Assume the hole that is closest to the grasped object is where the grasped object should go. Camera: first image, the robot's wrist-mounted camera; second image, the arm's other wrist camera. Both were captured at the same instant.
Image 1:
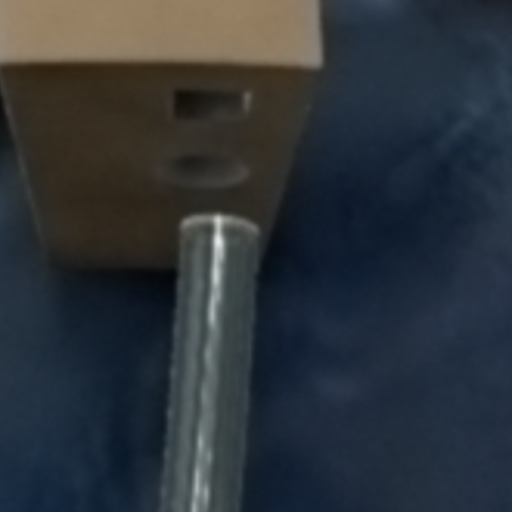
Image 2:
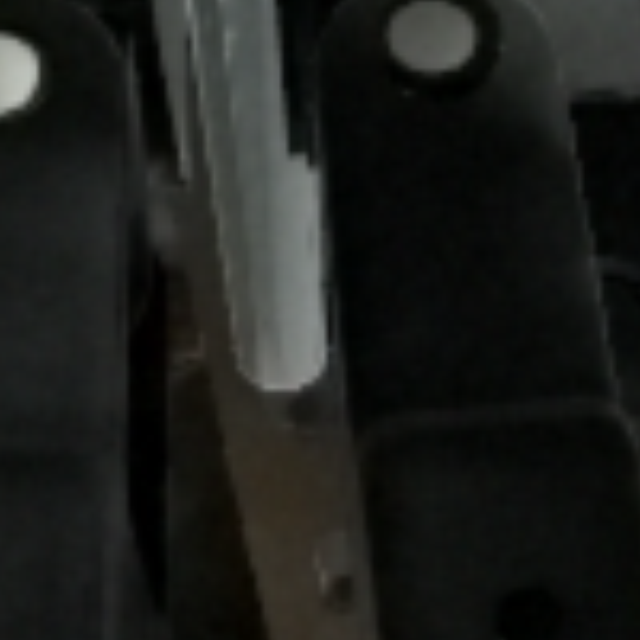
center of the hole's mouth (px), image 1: (202, 172)
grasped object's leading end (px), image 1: (220, 227)
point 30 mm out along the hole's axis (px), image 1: (205, 396)
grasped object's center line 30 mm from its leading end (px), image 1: (204, 452)
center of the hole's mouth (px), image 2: (312, 383)
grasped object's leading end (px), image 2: (281, 347)
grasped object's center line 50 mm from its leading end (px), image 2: (260, 133)
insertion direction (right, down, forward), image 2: [0.01, 0.44, 0.90]
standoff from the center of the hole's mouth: 6.9 mm
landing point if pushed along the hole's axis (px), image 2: (288, 370)
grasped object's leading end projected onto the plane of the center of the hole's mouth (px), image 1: (219, 178)
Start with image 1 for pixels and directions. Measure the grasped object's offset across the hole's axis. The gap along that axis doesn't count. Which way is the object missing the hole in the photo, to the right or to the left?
It's missing it to the right.
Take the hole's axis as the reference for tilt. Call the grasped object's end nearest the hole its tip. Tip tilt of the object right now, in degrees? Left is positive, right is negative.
-4°
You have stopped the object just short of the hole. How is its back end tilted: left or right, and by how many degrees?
Left, 4°
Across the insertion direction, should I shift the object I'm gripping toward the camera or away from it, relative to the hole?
I should shift it toward the camera.
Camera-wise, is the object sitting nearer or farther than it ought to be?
farther
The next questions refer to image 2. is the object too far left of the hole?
yes
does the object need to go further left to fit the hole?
no
